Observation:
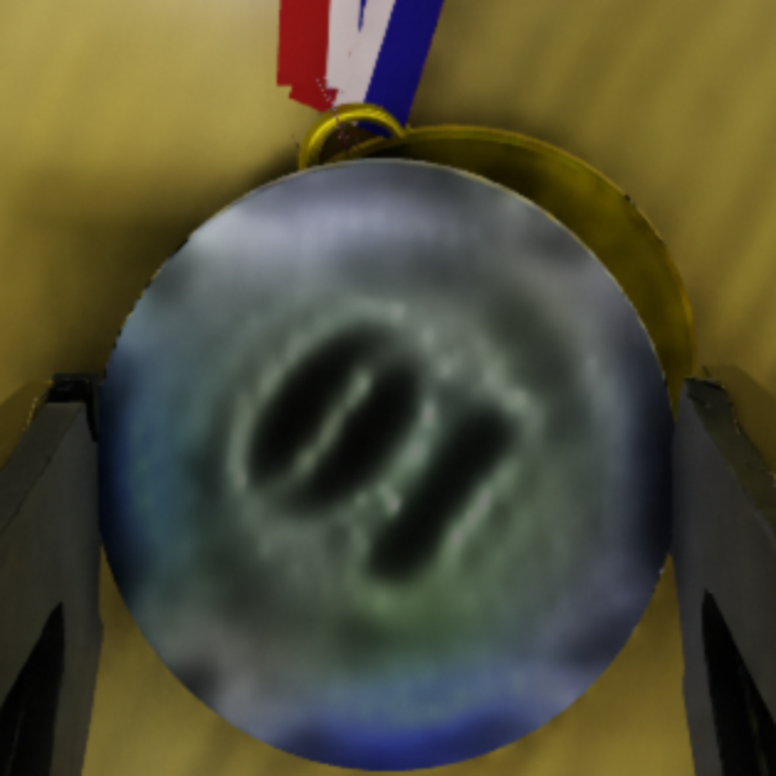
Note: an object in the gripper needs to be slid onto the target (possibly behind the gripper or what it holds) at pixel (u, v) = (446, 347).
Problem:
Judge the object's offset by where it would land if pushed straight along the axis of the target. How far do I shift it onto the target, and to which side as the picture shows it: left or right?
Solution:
5 mm to the right

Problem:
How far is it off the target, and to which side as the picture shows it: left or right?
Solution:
5 mm to the left

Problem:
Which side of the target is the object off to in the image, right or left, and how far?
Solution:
Left, 5 mm

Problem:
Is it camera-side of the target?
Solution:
No.

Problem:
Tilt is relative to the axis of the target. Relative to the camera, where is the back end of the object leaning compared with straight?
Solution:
Toward the camera

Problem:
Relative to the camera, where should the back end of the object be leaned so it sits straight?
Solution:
Away from the camera
